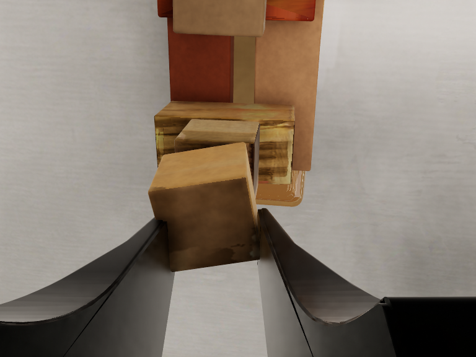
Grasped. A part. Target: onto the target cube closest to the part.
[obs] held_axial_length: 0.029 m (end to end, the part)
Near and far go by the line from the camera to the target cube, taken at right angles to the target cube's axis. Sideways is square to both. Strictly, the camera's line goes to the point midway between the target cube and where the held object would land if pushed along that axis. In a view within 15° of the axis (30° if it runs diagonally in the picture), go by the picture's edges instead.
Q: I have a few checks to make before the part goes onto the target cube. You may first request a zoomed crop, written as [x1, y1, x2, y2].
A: [160, 100, 320, 260]
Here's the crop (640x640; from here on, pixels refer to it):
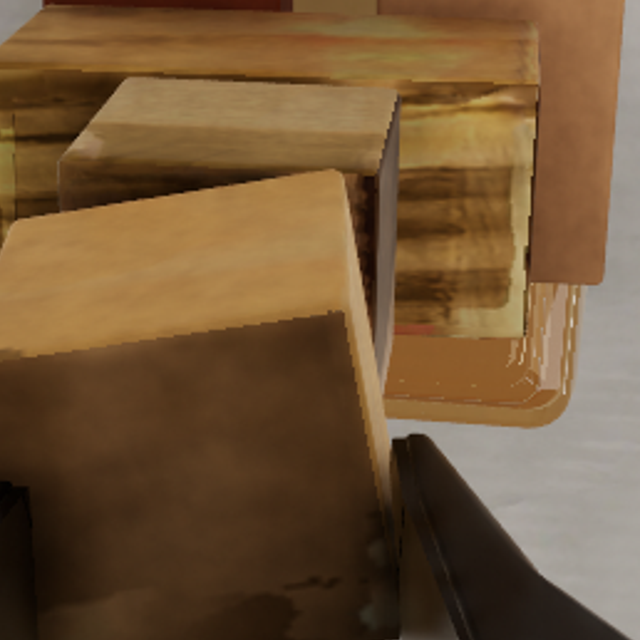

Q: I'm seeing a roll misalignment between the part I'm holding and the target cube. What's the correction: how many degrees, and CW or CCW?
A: 10.2° CW

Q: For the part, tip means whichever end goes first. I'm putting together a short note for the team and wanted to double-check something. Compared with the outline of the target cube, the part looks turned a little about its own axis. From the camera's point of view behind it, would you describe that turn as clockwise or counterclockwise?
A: Counterclockwise

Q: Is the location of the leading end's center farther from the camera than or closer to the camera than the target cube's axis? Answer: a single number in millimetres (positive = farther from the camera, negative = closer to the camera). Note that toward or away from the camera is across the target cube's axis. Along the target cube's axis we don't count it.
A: 0.4

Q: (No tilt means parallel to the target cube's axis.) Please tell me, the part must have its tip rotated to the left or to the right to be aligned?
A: To the right.

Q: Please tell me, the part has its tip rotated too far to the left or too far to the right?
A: Too far to the left.

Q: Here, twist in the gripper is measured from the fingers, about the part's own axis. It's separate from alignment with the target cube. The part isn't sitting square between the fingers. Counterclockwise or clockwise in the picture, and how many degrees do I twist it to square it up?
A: Clockwise, 9.3°
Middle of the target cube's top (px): (216, 317)
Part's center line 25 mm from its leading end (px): (189, 483)
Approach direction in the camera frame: [0.11, -0.38, 0.92]
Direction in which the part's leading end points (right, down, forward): [0.00, -0.42, 0.91]
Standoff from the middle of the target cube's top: 4.7 mm
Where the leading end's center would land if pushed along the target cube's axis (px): (215, 321)
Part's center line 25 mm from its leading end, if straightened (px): (152, 471)
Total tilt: 6.8 degrees
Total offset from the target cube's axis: 0.4 mm
